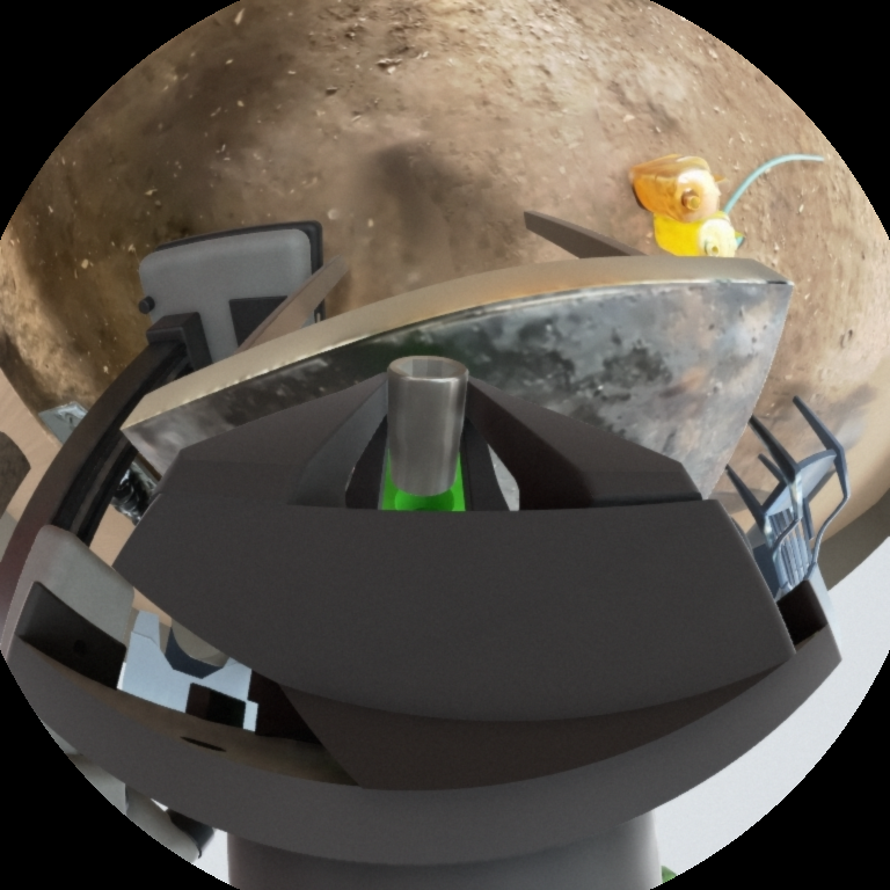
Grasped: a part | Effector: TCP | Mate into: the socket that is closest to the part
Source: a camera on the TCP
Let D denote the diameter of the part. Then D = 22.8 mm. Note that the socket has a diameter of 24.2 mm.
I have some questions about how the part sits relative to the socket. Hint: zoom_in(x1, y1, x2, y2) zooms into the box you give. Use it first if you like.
zoom_in(210, 260, 550, 600)
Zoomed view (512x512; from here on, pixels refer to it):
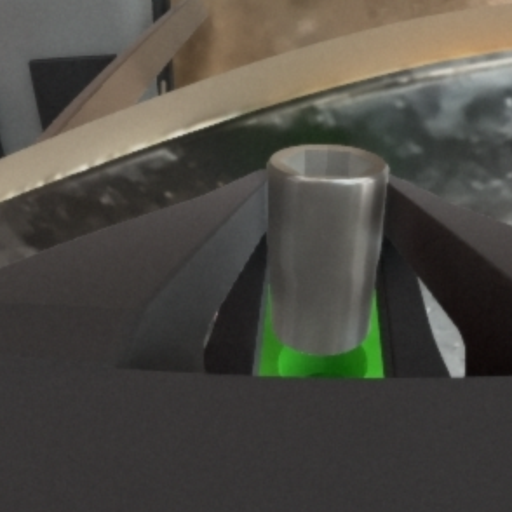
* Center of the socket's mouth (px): [322, 362]
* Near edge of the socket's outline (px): [324, 401]
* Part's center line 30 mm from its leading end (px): [326, 199]
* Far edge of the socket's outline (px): [321, 327]
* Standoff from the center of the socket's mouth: 25 mm
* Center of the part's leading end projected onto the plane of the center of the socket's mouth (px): [322, 387]
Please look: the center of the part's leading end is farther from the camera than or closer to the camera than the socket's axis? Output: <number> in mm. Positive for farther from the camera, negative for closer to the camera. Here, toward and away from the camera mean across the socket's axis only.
-8
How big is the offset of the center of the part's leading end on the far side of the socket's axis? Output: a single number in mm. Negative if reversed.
-8
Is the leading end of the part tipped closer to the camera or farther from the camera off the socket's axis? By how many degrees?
Closer, 14.6°
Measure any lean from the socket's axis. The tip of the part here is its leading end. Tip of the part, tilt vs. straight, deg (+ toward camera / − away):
14.6°
